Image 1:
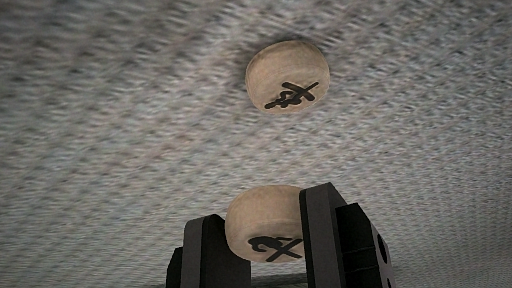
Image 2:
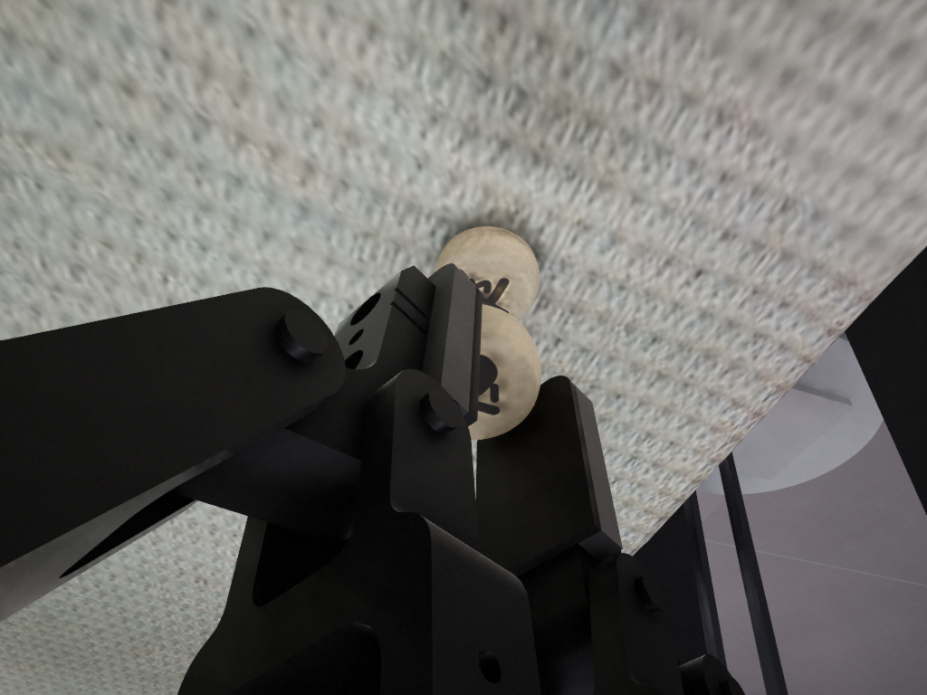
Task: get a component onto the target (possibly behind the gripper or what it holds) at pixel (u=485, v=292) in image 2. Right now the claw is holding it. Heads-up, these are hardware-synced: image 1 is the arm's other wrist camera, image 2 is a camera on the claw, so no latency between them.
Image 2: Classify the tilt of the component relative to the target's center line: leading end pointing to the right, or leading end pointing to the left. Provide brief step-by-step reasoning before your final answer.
Leading end at [471, 356]
10 mm back along its center line: [470, 388]
If it were straight, that would be at [466, 396]
The difference has a component of 2.7 px to the right
At about 5.72 px/mm, that's 2.7 / 5.72 = 0.5 mm
Its tail end leans asin(0.5 / 10) = 3° that way, so its leading end points to the left
Answer: left

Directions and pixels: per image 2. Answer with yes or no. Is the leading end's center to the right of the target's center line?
no

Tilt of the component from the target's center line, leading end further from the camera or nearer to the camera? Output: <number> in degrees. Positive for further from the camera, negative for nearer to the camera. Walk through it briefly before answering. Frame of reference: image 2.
If it were straight, the component would be seen about 45° from end-on
It's seen about 33° from end-on
Its tail end leans 45 - 33 = 12° nearer to the camera, so its leading end points further from the camera
Answer: 12

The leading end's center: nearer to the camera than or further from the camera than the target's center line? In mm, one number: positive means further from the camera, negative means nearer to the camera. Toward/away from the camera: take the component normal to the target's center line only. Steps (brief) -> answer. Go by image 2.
Image 2: leading end at [471, 356], target at [485, 292]
Image 1: leading end at [274, 206], target at [291, 93]
Let g be the gap along the axis, d the offset away from image 2's camera, and s the offset to the right in image 2
s ≈ -1.3 mm
In image 2 it looks 12.1 mm out along the axis: 0.63 g + 0.77 d = 12.1
In image 1 it looks -11.8 mm across the axis (right is positive): 0.84 d + 0.55 s = -11.8
Solving: g = 35.3 mm, d = -13.2 mm
Answer: -13.2

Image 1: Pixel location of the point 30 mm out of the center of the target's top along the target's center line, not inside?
[317, 184]

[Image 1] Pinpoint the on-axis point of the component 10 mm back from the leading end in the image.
[276, 243]

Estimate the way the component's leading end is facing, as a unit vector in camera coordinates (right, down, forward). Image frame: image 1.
[-0.03, -0.81, 0.58]

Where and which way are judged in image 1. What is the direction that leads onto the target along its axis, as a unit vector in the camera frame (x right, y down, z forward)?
[-0.19, -0.86, 0.48]

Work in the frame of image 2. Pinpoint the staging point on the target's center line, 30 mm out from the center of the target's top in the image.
[475, 384]

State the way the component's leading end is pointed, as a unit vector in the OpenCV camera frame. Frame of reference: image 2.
[0.03, -0.54, 0.84]

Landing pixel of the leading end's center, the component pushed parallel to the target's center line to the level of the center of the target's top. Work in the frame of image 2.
[485, 245]

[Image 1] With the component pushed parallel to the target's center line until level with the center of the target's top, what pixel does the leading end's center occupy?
[248, 93]
